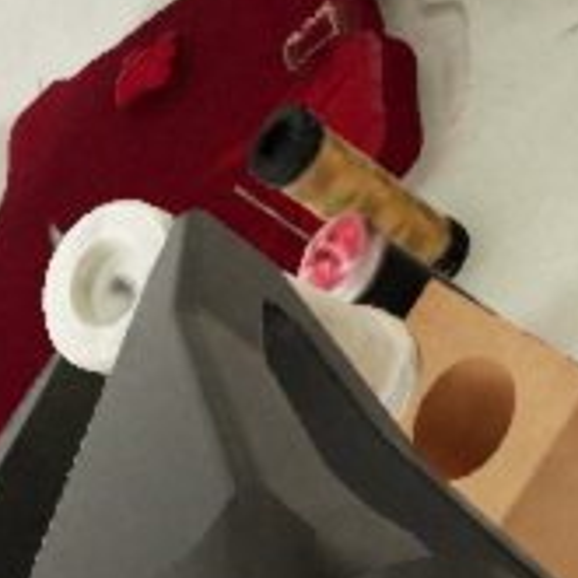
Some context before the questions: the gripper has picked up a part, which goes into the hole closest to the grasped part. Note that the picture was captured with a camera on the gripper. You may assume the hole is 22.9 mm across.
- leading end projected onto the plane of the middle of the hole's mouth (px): (465, 428)
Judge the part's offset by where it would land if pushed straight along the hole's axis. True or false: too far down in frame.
True
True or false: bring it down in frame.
False
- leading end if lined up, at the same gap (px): (367, 361)
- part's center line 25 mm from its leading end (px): (275, 340)
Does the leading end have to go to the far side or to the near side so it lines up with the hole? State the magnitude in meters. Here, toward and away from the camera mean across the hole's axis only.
0.0020 m to the far side
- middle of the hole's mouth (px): (462, 416)
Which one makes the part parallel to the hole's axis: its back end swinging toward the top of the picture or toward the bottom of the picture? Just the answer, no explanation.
up
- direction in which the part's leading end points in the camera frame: [0.42, 0.21, 0.88]
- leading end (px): (369, 373)
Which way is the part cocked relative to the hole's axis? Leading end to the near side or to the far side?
far side
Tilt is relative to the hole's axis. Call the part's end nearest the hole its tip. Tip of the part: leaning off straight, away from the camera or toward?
Away
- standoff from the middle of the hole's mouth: 0.0233 m
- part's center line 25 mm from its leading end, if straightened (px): (245, 302)
